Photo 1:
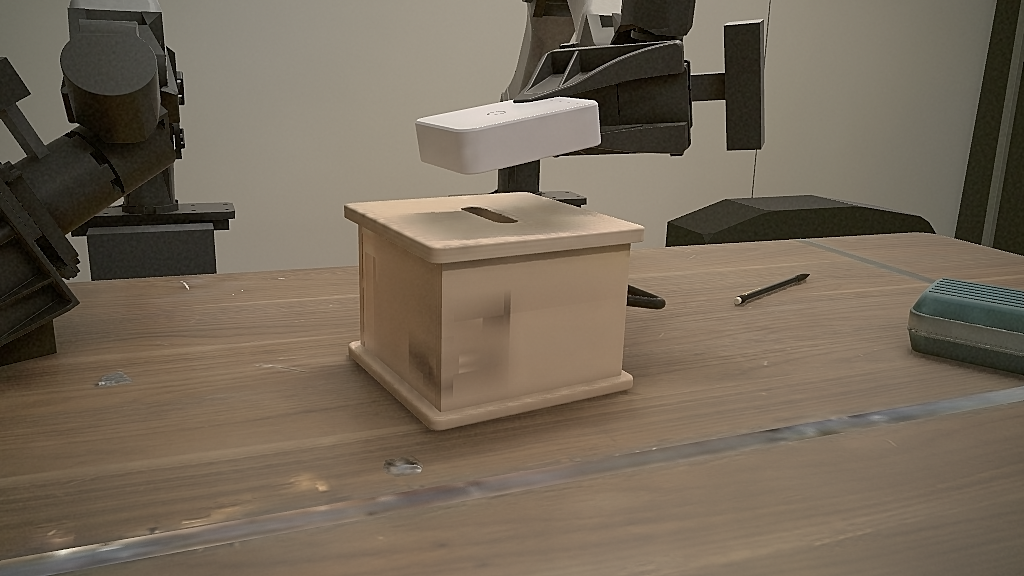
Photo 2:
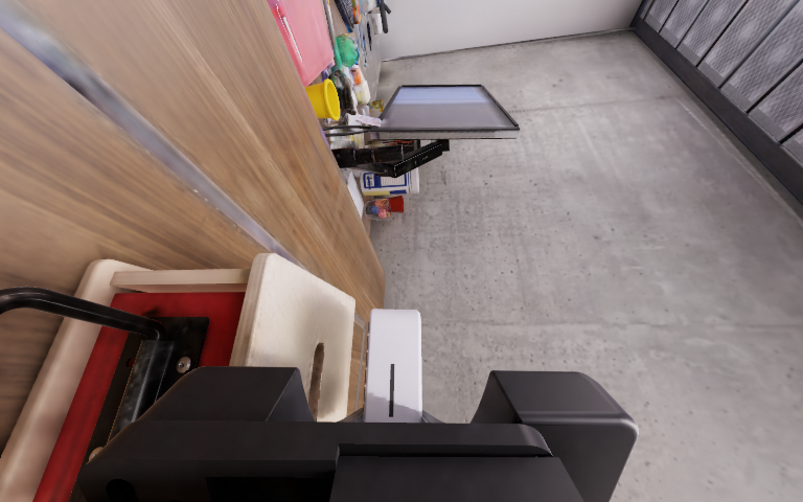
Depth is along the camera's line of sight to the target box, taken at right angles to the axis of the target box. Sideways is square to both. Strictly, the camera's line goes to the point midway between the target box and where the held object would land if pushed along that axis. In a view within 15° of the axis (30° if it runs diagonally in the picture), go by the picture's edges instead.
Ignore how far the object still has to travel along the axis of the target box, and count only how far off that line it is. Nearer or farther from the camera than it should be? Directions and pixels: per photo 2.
nearer

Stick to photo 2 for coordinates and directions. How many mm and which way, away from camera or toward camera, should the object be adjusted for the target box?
11.0 mm away from the camera.

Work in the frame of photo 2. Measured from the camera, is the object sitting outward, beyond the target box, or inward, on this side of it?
Inward

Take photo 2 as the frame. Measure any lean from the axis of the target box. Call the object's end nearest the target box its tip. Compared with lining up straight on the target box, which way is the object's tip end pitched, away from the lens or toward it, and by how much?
Toward the lens, 10°

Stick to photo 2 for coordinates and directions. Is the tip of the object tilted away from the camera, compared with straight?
No

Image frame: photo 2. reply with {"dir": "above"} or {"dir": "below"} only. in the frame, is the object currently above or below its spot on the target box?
{"dir": "above"}

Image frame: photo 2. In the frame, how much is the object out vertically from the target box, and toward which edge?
7.5 mm, toward the top edge

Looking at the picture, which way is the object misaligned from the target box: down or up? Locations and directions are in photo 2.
Up
